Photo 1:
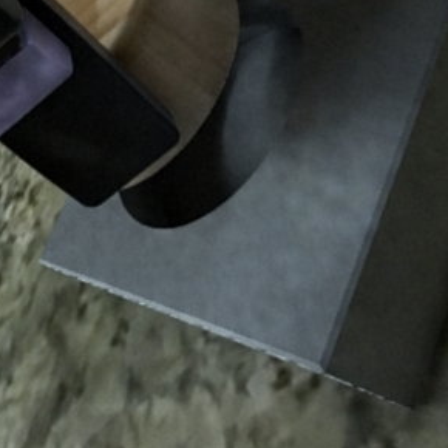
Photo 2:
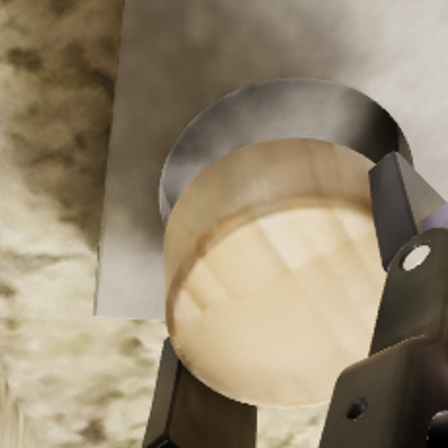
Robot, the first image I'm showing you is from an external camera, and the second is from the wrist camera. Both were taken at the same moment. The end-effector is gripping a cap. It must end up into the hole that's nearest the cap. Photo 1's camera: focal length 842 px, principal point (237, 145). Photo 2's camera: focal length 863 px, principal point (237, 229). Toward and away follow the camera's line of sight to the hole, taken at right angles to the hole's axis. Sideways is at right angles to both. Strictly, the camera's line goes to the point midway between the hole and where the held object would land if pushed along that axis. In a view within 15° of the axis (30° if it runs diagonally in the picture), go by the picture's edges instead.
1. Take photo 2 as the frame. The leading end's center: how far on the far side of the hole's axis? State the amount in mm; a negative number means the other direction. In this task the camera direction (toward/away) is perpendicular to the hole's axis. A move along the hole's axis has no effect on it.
4.7
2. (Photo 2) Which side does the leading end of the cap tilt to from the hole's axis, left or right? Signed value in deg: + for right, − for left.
0
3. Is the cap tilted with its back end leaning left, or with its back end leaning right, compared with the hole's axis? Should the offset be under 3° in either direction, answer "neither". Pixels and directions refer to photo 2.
neither
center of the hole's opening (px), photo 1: (201, 106)
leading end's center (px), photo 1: (152, 81)
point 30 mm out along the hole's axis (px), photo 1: (85, 33)
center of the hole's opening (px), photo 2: (287, 195)
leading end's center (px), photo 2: (285, 243)
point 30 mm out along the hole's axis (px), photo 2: (309, 284)
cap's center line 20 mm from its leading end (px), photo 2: (299, 306)
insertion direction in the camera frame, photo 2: [-0.09, -0.57, 0.82]
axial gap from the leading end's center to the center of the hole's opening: 9.9 mm
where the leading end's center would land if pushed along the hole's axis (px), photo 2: (279, 216)
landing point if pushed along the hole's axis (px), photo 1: (187, 103)
